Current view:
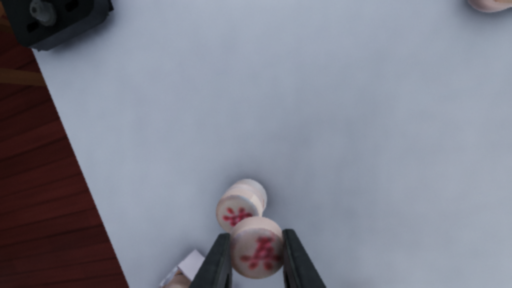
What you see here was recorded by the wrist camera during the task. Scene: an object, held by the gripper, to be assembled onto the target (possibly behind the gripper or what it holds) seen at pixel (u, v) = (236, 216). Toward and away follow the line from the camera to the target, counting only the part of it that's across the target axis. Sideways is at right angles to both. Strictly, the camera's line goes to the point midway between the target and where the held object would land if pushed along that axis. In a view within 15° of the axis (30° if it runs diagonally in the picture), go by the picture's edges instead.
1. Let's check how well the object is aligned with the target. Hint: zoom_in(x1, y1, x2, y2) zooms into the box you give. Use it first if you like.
zoom_in(170, 118, 340, 288)
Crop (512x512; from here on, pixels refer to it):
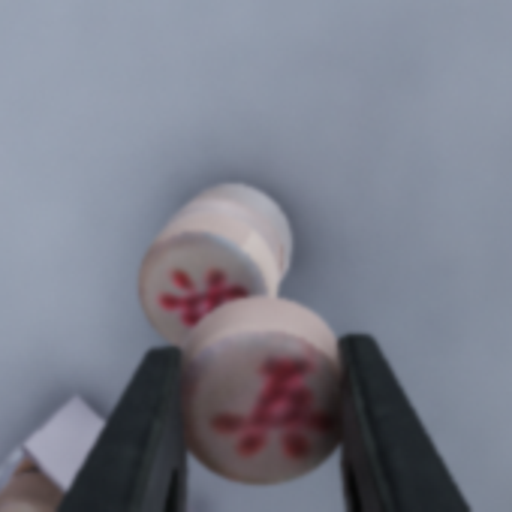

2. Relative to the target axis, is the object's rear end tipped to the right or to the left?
Right

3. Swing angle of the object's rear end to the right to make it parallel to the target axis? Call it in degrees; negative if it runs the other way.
-10
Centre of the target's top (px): (201, 296)
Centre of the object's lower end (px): (261, 367)
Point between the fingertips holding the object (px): (261, 364)
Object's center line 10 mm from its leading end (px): (261, 412)
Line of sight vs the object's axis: 35°
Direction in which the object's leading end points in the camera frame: [0.00, -0.18, 0.98]
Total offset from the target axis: 14.4 mm
